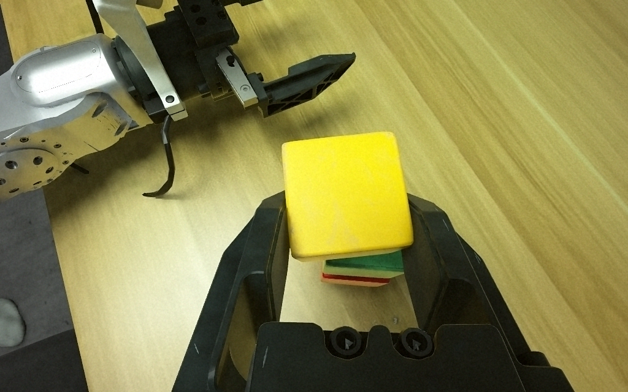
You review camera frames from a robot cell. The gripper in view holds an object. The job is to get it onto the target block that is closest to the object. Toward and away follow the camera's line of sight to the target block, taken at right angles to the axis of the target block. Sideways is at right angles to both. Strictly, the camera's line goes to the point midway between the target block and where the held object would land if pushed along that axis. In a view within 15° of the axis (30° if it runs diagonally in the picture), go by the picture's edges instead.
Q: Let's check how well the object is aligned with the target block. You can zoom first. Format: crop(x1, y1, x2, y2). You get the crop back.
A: crop(190, 90, 450, 350)
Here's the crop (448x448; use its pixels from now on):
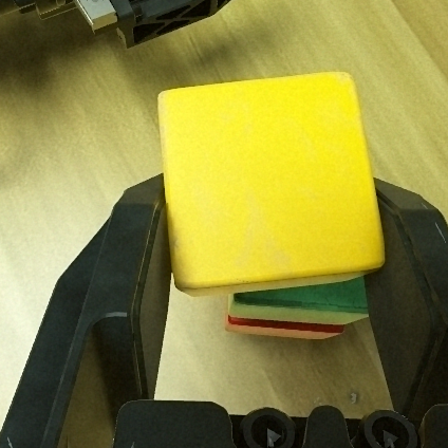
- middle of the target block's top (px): [307, 236]
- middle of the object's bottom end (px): [258, 212]
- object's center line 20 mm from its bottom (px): [262, 196]
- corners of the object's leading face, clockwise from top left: [176, 148], [323, 132], [347, 281], [189, 298]
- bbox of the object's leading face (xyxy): [176, 132, 347, 298]
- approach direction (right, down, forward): [-0.01, 0.33, 0.95]
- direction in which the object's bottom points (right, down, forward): [0.04, 0.24, 0.97]
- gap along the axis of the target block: 12 mm
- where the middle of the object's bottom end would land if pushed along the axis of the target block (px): [254, 224]
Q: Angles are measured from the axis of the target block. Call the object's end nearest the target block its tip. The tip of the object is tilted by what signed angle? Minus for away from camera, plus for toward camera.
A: -5.9°
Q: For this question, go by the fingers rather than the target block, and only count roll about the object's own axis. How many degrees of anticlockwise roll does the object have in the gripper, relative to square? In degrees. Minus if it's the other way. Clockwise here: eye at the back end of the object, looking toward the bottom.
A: +7.5
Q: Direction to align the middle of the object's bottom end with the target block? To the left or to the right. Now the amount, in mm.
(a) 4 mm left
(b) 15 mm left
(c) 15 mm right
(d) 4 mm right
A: c
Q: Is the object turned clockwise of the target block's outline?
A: No.
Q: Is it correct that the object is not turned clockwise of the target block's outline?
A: Yes
